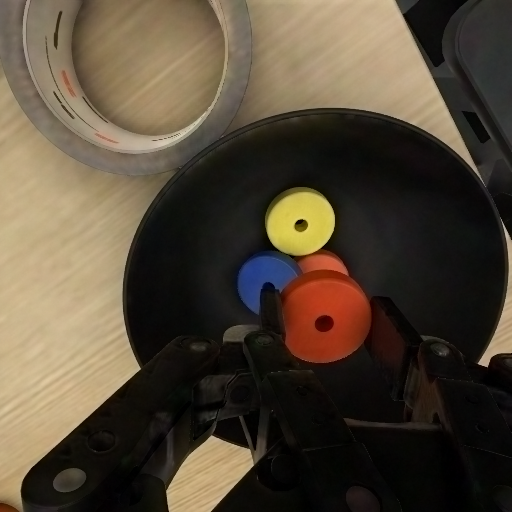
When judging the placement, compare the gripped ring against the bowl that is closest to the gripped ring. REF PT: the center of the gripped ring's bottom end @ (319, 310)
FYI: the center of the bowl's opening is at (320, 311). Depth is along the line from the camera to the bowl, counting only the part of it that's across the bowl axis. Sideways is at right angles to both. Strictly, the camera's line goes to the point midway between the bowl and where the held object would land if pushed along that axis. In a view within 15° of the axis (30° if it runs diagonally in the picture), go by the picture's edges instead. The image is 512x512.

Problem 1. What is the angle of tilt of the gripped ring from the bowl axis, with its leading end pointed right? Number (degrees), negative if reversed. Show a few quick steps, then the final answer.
Leading end at (319, 310)
10 mm back along its center line: (324, 322)
If it were straight, that would be at (325, 323)
The difference has a component of 0.6 px left
At about 2.64 px/mm, that's 0.6 / 2.64 = 0.2 mm
Its rear end leans asin(0.2 / 10) = 1° that way, so its leading end points right
So: 1

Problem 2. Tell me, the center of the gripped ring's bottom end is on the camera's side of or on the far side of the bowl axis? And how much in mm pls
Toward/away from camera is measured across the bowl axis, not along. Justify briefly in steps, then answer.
Leading end at (319, 310), bowl at (320, 311)
Gap along the axis ≈ 14.7 mm
Pushed straight in, it lands at (312, 293)
Its miss has a component of 19.8 px towards the camera
Scale that way ≈ 1.98 px/mm
Offset = 19.8 / 1.98 = 10.0 mm
So: camera's side, 10.0 mm

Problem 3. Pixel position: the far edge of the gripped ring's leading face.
(334, 346)

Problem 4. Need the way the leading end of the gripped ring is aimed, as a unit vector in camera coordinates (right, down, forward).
[-0.03, -0.36, 0.93]

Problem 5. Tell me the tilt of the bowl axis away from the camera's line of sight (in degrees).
32°
